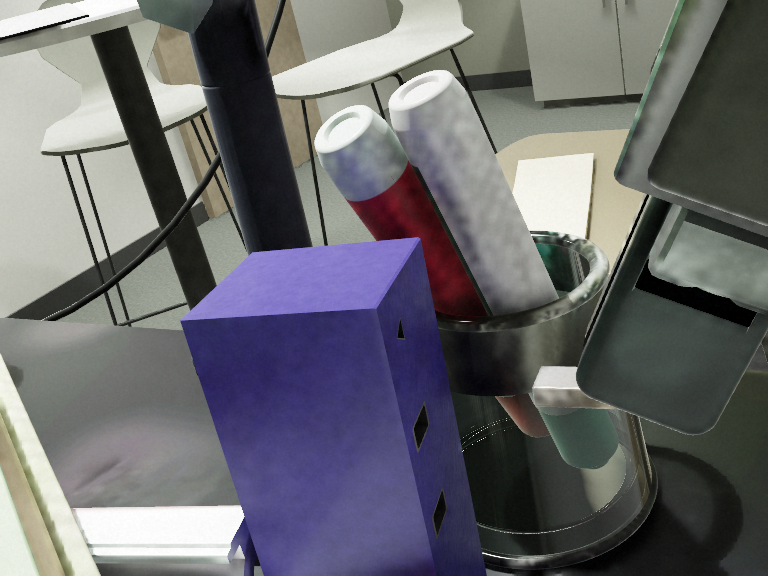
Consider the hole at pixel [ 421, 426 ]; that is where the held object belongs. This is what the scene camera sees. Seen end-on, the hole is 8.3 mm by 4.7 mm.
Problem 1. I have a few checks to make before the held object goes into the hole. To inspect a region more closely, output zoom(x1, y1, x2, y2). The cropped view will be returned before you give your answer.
zoom(330, 270, 580, 520)
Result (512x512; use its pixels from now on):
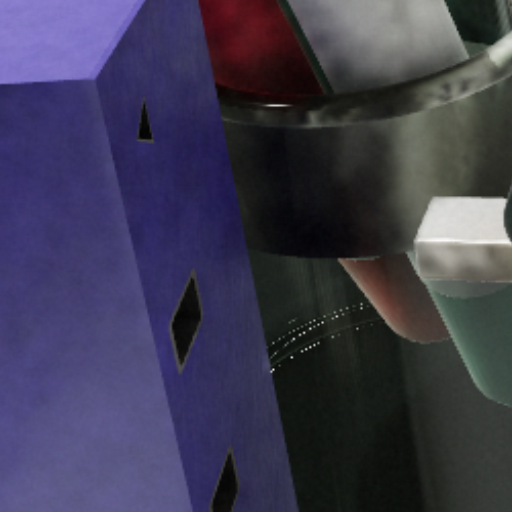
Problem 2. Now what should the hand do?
Swing the held object's tail end 3.5° up in the image and 3.8° away from the camera, pivoting on its leading end. Shift the held object 7 mm down in the image and 6 mm away from the camera. Then slide it straight in.
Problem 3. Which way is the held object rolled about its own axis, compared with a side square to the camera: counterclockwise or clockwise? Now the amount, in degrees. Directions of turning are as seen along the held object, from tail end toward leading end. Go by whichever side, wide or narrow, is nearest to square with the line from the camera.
Counterclockwise, 31.9°
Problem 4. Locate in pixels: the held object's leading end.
(424, 237)
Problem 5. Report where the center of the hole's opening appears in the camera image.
(186, 320)
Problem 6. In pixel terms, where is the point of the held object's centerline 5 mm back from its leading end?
(483, 239)
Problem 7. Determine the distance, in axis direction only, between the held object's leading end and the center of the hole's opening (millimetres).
23 mm
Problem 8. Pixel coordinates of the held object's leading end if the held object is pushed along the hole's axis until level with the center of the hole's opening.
(163, 244)
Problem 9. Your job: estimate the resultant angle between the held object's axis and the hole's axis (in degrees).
5.2°
